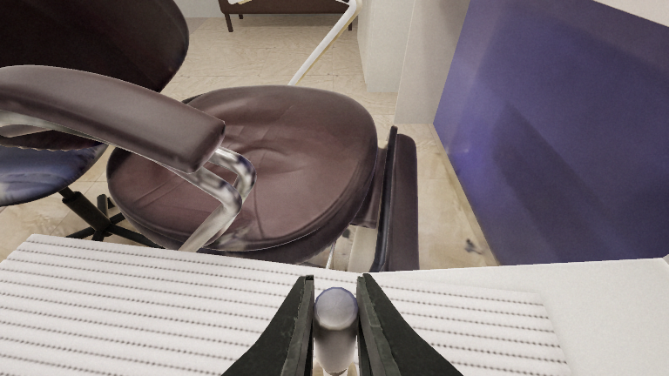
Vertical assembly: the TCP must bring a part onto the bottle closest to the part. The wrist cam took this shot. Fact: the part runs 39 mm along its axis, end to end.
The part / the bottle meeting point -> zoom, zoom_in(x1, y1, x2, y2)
zoom_in(280, 266, 390, 376)
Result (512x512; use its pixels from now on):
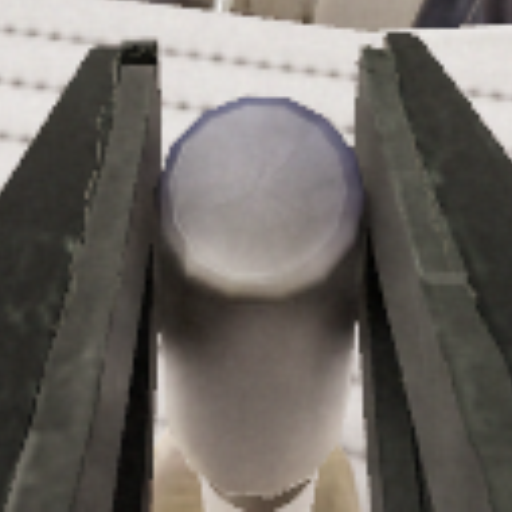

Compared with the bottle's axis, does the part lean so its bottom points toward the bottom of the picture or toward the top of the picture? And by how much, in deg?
4° down

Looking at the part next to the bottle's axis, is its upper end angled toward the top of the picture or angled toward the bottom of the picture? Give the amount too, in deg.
4° up

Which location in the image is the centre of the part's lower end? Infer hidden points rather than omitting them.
(256, 394)

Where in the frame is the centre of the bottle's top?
(258, 435)

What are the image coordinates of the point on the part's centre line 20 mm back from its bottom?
(258, 300)

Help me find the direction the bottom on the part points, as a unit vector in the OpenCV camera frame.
[-0.01, 0.75, 0.66]

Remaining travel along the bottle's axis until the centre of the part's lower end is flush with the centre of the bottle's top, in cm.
Can't tell exactly when looking along the axis: probably 0.30 to 1.80 cm. A look from the side would help.

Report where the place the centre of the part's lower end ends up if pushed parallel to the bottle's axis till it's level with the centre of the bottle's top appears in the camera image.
(256, 433)
